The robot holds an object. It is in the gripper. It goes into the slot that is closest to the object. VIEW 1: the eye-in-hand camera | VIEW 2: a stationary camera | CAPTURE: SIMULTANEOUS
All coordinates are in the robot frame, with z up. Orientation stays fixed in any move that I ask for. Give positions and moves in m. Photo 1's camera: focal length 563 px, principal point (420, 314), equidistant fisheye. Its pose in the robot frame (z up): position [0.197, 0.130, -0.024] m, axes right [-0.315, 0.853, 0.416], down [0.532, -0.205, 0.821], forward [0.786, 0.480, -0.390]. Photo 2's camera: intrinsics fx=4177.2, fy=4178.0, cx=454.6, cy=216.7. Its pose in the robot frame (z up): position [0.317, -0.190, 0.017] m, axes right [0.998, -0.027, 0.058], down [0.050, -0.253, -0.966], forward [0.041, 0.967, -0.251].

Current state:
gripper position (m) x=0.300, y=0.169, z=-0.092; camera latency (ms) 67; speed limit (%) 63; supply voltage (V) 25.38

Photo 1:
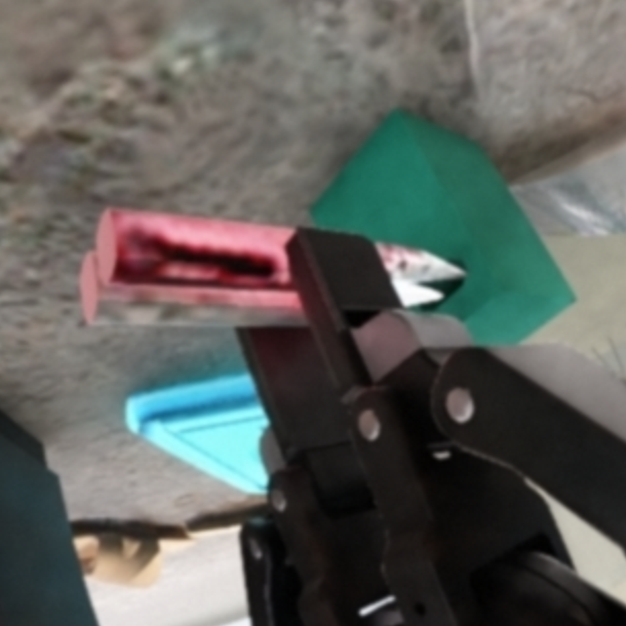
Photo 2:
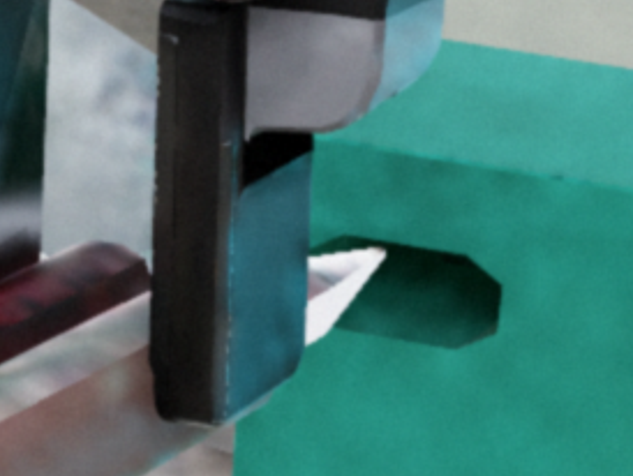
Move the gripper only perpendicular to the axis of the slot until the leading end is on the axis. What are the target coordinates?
x=0.306, y=0.167, z=-0.097
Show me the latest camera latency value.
67 ms
